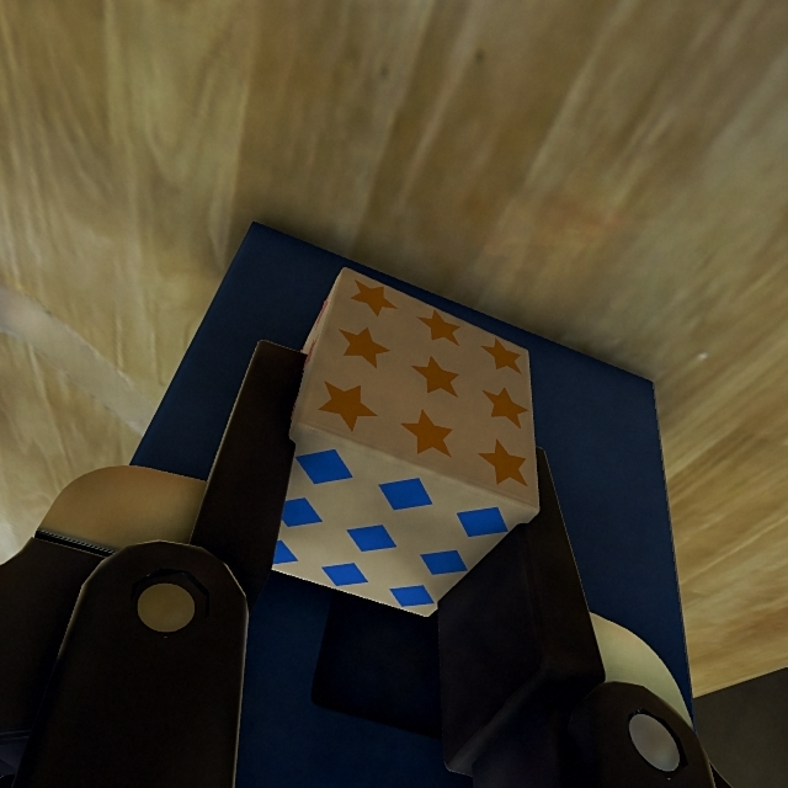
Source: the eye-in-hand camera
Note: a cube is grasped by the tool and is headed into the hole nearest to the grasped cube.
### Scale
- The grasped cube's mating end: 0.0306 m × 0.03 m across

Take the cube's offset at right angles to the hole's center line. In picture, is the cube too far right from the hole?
No

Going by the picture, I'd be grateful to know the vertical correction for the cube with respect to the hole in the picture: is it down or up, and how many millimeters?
Down, 13.6 mm

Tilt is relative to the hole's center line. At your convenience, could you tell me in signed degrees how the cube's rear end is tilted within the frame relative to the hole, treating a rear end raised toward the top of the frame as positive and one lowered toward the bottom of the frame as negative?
+7°

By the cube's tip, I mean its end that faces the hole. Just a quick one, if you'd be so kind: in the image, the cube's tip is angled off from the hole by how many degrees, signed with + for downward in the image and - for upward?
+7°

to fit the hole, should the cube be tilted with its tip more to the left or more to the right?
right

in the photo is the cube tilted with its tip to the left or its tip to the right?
left

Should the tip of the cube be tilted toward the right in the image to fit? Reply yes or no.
yes
